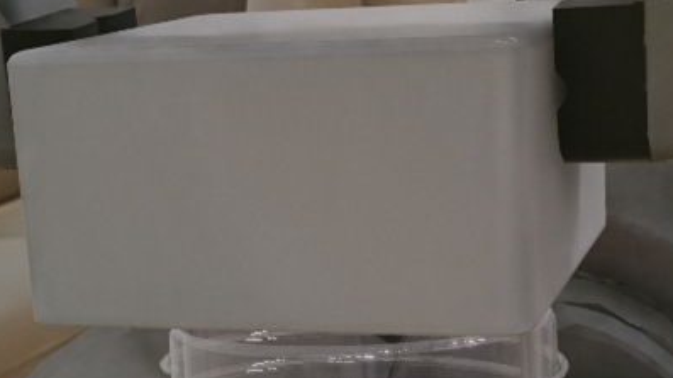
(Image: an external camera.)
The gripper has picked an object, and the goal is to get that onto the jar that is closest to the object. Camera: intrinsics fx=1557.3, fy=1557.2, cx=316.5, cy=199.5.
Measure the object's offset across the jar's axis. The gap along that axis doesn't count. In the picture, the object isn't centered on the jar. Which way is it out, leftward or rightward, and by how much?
Leftward, 1.8 mm
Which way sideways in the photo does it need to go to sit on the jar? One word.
right
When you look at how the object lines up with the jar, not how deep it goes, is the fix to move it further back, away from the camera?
No
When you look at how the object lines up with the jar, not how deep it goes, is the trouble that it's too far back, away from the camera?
Yes
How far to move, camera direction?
12.6 mm toward the camera.
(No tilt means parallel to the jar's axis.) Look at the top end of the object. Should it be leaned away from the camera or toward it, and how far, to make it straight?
Away from the camera, 6 degrees
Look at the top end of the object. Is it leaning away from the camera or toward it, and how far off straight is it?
Toward the camera, 6 degrees
